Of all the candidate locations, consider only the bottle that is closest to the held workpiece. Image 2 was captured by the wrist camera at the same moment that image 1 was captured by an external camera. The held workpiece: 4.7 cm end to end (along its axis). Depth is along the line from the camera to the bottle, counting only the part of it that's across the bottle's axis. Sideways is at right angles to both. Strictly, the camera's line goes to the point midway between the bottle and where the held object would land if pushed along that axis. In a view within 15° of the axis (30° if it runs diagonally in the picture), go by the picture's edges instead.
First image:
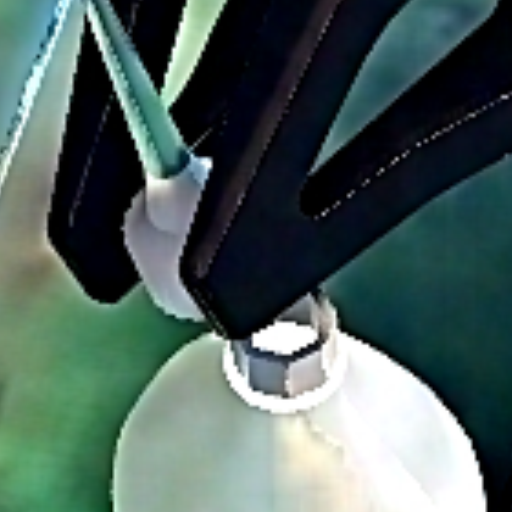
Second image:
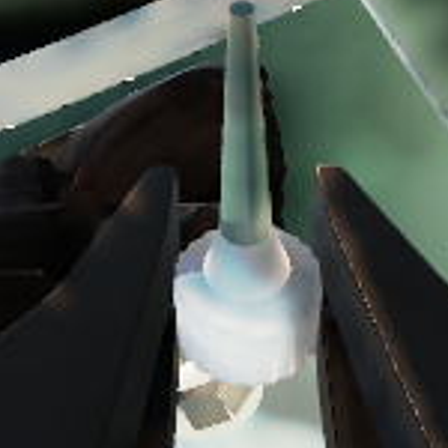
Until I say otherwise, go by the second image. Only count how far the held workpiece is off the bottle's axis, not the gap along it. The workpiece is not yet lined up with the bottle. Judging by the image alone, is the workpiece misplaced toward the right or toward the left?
Toward the right

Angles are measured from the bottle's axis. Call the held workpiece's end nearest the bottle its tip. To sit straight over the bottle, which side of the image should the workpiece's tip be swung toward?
Right

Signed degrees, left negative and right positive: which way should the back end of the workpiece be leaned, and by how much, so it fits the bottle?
-13°

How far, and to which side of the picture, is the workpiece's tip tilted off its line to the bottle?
13° to the left
